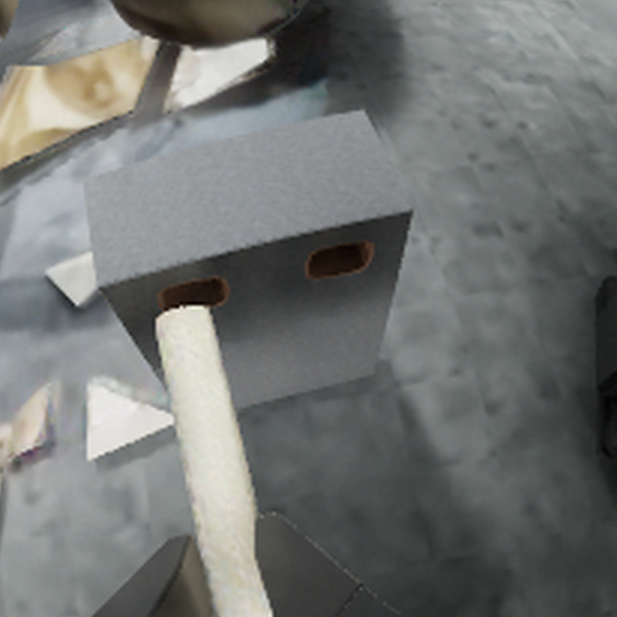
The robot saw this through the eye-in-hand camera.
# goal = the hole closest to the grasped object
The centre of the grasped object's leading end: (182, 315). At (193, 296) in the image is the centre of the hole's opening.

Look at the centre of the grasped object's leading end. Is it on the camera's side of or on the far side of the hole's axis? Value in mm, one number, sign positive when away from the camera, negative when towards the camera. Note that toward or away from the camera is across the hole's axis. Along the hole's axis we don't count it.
-4.1
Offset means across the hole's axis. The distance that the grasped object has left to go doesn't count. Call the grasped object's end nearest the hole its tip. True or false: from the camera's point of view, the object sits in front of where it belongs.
True
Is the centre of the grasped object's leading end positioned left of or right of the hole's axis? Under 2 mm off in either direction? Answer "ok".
left
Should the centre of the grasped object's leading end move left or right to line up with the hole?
right
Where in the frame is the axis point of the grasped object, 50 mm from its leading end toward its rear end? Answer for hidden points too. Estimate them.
(236, 563)
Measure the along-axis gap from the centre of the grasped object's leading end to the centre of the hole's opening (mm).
6.3 mm
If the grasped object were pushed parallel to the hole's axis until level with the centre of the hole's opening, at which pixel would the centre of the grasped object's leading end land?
(176, 290)
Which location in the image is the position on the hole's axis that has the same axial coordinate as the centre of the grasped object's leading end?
(199, 322)
